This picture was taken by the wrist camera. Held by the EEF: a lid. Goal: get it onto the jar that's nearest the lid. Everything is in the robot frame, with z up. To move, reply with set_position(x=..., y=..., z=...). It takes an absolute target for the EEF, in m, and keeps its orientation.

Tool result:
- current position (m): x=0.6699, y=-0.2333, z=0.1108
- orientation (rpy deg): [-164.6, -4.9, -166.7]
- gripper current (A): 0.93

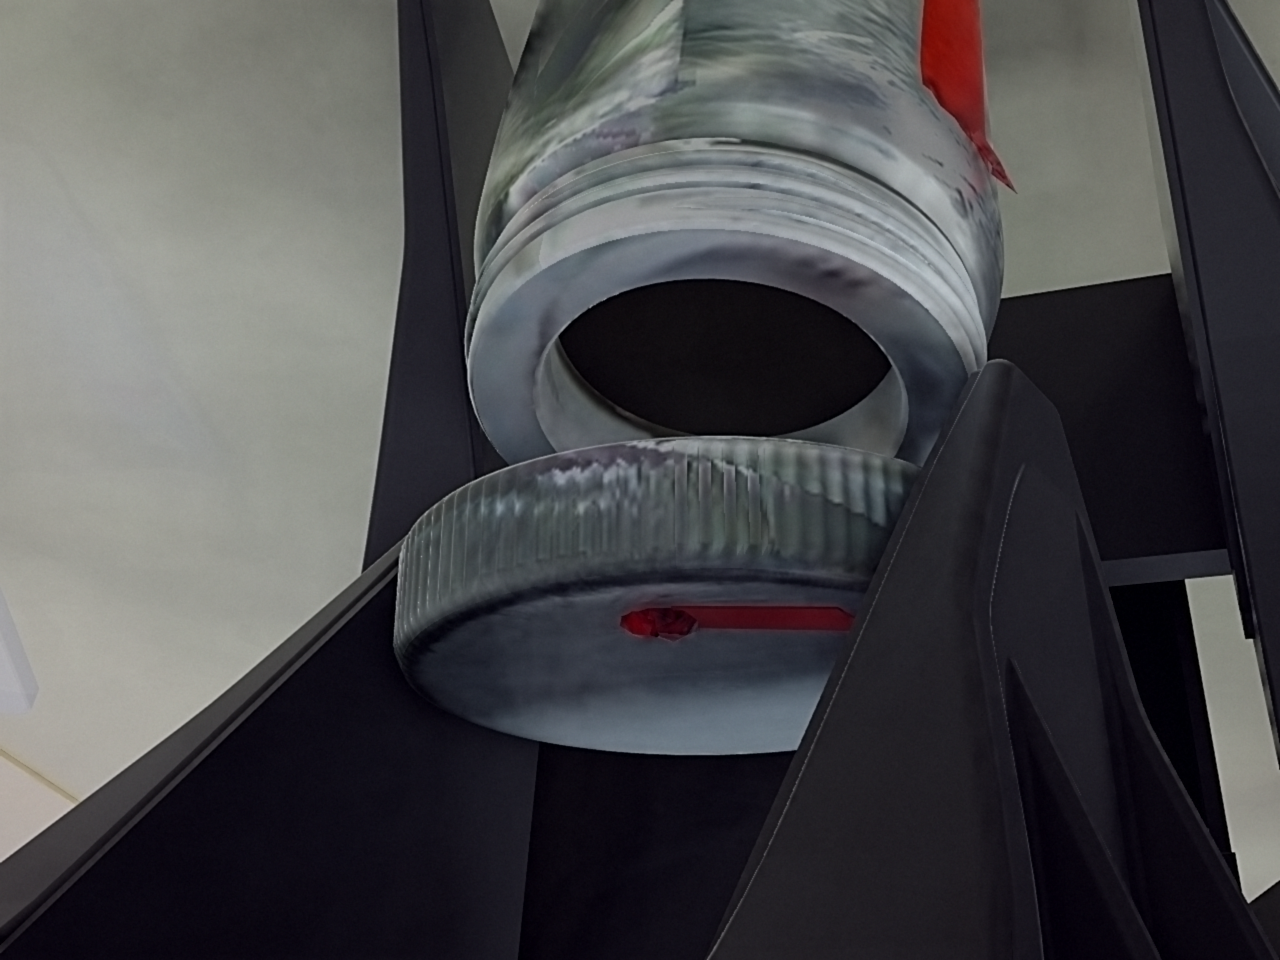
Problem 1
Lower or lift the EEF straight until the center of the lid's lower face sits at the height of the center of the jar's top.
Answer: set_position(x=0.6699, y=-0.2333, z=0.0993)

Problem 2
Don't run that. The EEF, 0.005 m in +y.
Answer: set_position(x=0.6699, y=-0.2283, z=0.1108)
